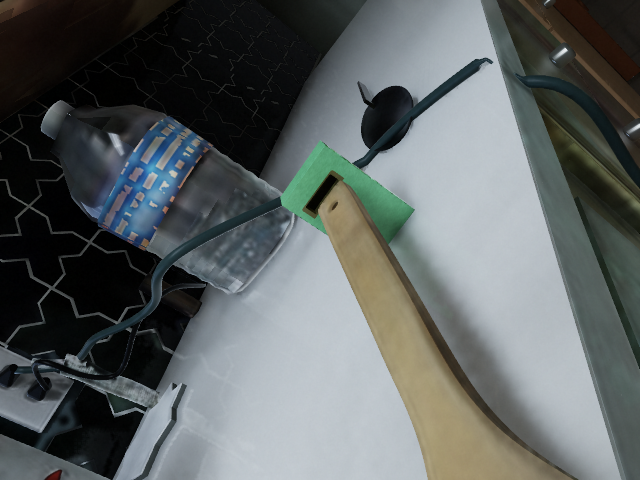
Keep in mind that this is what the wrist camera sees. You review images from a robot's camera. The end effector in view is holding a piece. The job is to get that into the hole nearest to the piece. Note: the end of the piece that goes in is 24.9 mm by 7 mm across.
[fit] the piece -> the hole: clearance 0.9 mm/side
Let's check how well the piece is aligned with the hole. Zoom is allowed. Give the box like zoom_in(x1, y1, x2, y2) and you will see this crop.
zoom_in(280, 160, 400, 280)
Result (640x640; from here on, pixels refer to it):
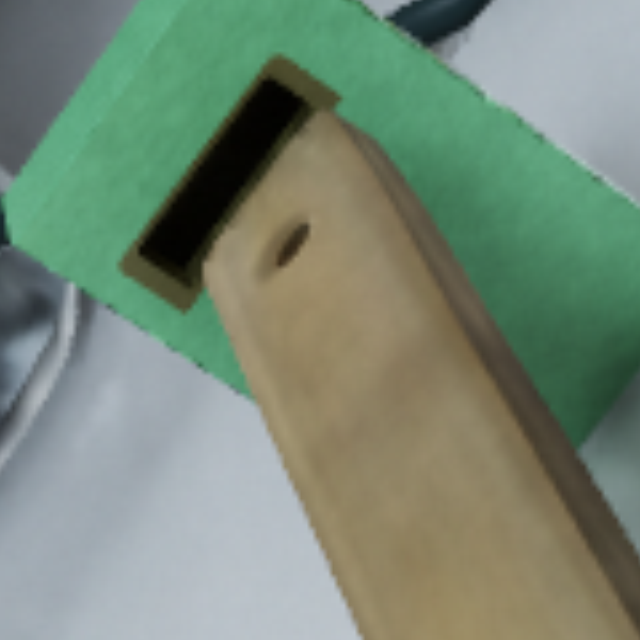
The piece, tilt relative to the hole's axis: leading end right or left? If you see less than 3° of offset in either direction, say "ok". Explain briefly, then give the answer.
Leading end at (279, 195)
50 mm back along its center line: (365, 359)
If it were straight, that would be at (356, 311)
The difference has a component of 10.3 px right
At about 10.03 px/mm, that's 10.3 / 10.03 = 1.0 mm
Its back end leans asin(1.0 / 50) = 1° that way, so its leading end points left
=> ok
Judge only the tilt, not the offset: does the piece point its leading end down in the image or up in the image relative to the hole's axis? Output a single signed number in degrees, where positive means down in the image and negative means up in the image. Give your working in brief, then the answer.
Leading end at (279, 195)
50 mm back along its center line: (365, 359)
If it were straight, that would be at (356, 311)
The difference has a component of 49.2 px down in the image
At about 9.77 px/mm, that's 49.2 / 9.77 = 5.0 mm
Its back end leans asin(5.0 / 50) = 6° that way, so its leading end points up in the image
=> -6
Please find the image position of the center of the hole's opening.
(228, 182)
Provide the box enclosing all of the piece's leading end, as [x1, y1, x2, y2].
[208, 114, 356, 277]
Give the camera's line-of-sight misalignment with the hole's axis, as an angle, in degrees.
15
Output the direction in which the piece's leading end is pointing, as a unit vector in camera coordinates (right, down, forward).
[-0.15, -0.41, 0.90]
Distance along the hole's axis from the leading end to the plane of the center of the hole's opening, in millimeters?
Unclear from nearly end-on: about 0 to 23 mm. A side view would settle it.
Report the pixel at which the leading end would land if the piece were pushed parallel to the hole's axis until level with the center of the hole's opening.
(267, 178)
